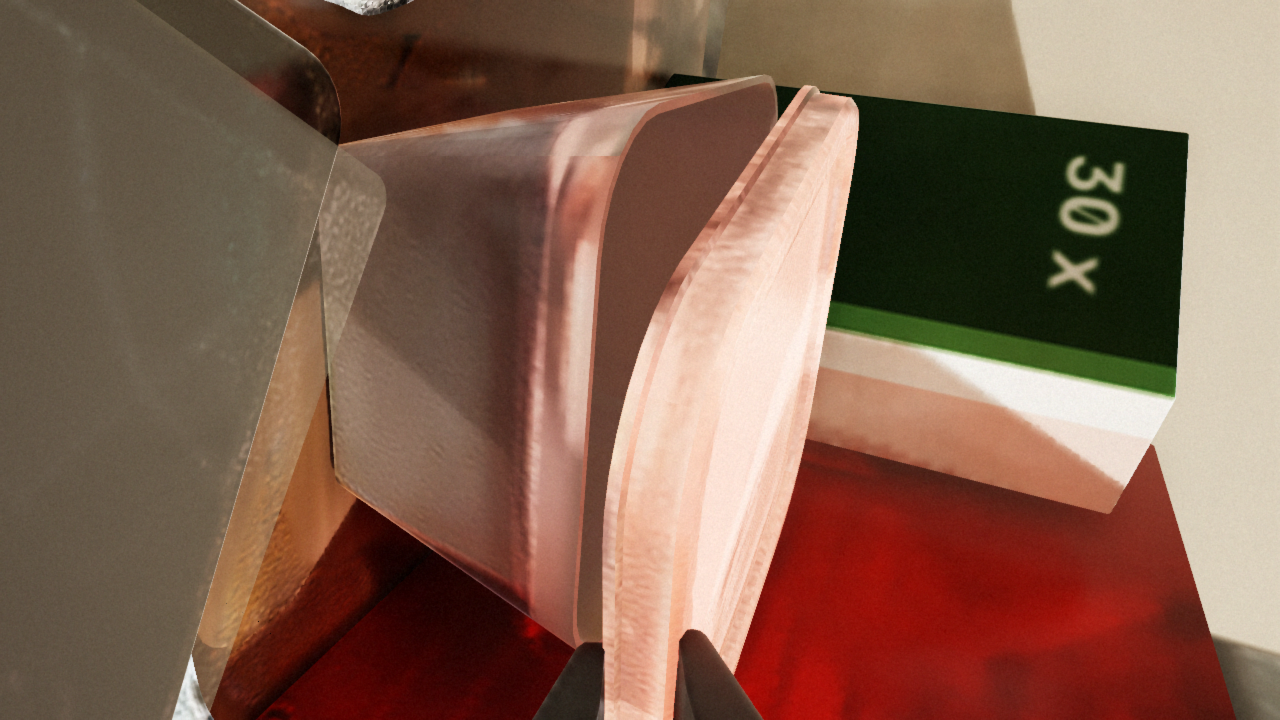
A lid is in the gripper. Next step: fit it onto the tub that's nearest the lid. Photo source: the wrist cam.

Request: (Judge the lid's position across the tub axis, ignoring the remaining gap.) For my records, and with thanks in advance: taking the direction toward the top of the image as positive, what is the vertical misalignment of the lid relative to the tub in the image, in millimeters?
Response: -17 mm
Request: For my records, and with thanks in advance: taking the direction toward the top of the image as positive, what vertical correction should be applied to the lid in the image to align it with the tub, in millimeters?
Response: +17 mm
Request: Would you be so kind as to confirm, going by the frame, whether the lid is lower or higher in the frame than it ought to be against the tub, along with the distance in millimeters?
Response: Lower, 17 mm
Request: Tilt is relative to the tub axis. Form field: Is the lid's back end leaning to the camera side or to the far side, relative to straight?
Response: The back end leans 2° to the far side.
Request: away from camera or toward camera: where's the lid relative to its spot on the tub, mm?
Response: toward camera, 16 mm
